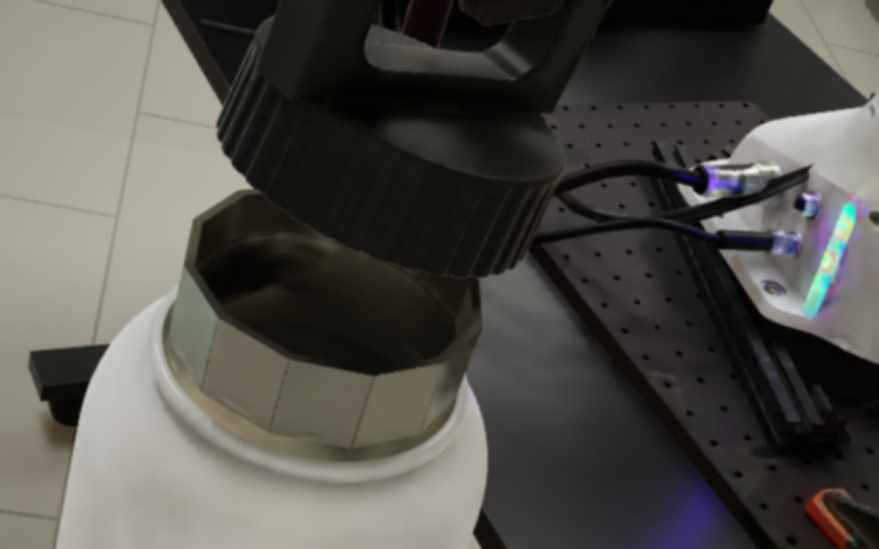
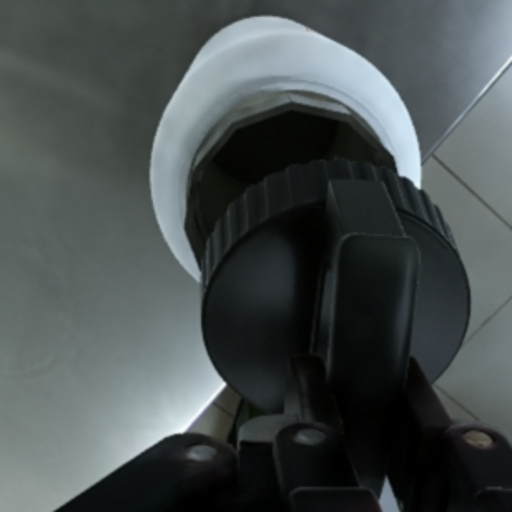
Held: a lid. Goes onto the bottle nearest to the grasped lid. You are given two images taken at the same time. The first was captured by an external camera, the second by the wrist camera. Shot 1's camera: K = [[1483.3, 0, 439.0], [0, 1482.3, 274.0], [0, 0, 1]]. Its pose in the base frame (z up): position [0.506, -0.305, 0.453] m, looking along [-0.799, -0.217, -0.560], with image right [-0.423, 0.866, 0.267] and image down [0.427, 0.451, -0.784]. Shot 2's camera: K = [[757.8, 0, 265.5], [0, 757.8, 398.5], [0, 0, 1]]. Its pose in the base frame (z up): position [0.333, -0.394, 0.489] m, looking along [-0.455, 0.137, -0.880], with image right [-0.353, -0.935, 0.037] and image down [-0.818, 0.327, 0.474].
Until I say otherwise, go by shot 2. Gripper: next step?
Tilt the lid's tail end 3.4° right and 11.3° closer to the camera, pivoting on its leading end. Move the lid 3.8 mm left and 14.5 mm closer to the camera. Then guide it straight on.
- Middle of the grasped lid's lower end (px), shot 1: [374, 184]
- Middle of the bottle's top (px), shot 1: [337, 272]
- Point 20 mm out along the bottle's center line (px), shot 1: [361, 191]
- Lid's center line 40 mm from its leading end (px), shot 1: [453, 12]
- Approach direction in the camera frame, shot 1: [-0.27, 0.78, 0.56]
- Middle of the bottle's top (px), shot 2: [295, 221]
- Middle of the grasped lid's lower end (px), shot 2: [327, 280]
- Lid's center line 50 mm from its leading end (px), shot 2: [349, 398]
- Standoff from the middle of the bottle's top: 13.3 mm
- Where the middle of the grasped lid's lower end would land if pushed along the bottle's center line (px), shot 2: [322, 265]
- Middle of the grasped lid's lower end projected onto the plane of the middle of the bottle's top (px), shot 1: [359, 236]
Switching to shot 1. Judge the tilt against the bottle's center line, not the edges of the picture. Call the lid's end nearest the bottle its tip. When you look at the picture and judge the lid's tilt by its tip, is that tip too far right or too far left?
The tip is too far left.
